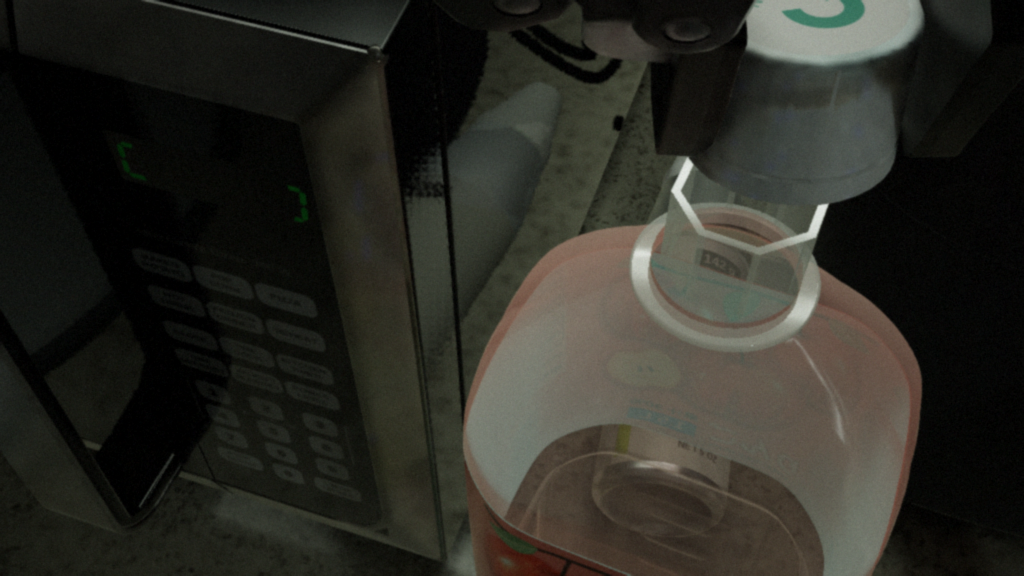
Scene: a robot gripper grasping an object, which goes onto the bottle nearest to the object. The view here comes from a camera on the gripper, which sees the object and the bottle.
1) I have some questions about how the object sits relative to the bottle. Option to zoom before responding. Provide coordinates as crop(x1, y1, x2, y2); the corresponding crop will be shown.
crop(570, 0, 1020, 450)
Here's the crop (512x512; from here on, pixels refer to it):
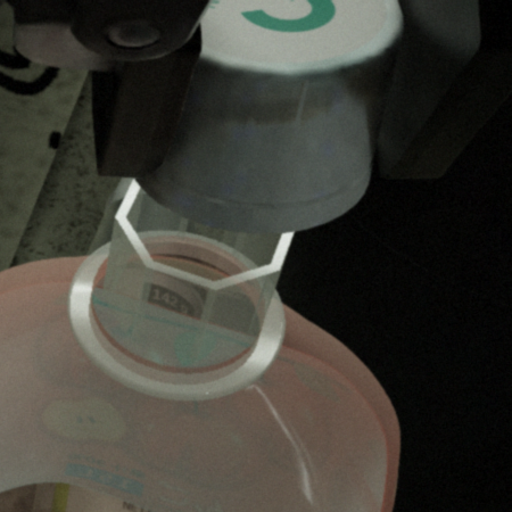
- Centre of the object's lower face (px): [246, 161]
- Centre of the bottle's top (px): [207, 219]
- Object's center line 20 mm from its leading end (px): [269, 26]
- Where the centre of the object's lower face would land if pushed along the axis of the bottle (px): [228, 226]

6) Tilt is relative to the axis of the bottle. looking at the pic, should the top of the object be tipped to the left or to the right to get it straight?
right

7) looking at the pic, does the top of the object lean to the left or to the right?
left

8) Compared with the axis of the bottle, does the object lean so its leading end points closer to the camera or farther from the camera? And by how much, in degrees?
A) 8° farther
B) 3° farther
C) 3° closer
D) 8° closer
D
